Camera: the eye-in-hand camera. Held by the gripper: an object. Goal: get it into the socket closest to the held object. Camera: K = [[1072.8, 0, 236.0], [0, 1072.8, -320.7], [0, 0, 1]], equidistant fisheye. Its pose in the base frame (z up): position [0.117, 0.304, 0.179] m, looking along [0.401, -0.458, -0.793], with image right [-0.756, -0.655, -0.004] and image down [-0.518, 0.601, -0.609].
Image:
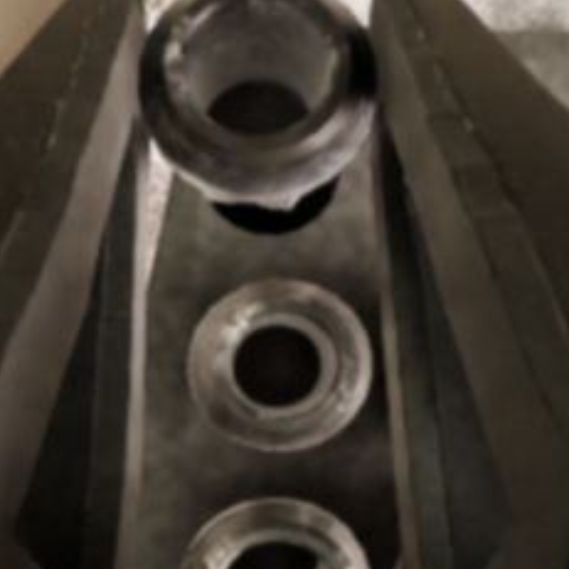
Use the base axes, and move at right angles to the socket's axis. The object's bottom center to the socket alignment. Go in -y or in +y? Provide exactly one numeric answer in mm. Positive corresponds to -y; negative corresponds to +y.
3.1
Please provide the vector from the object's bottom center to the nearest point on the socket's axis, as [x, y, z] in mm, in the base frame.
[0.0, -3.1, 0.0]
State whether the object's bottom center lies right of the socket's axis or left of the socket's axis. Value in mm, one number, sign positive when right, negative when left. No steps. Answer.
-2.0
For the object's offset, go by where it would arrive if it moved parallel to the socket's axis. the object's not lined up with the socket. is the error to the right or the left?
to the left
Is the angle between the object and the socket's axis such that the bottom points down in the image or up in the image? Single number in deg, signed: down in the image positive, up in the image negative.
1
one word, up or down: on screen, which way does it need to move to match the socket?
up
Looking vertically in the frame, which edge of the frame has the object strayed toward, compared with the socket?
The bottom edge
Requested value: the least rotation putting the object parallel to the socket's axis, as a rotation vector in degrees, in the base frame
[0, -1, 0]
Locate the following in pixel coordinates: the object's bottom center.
[258, 140]
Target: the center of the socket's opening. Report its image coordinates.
[270, 168]
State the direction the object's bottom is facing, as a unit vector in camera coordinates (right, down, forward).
[0.02, 0.62, 0.78]
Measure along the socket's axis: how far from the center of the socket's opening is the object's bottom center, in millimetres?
Hard to tell from nearly end-on: about 24 to 40 mm. A side view would help.
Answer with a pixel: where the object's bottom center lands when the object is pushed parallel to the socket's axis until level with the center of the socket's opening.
[254, 185]
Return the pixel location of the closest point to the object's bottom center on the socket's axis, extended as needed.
[276, 120]
